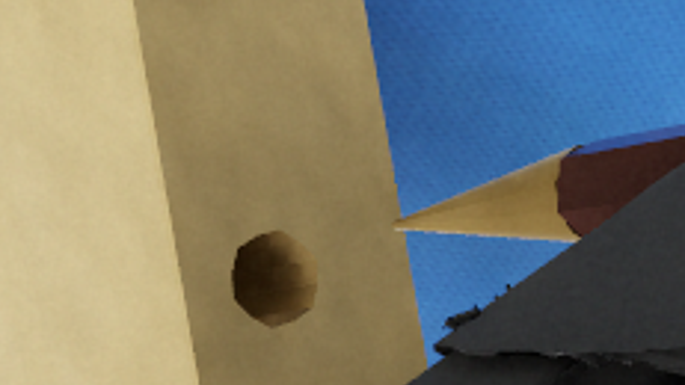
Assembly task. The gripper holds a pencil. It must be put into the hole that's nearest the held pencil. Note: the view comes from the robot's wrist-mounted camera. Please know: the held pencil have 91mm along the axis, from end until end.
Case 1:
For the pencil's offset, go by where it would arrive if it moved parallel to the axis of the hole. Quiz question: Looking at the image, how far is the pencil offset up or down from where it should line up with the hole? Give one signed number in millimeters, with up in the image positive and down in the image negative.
+2.2 mm

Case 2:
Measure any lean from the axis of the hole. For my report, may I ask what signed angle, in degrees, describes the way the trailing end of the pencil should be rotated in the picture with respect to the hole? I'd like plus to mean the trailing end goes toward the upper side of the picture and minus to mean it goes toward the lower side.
+2°

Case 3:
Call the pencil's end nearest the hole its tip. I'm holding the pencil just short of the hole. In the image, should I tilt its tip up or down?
Down

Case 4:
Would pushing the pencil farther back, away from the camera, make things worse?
No

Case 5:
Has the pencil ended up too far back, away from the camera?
No
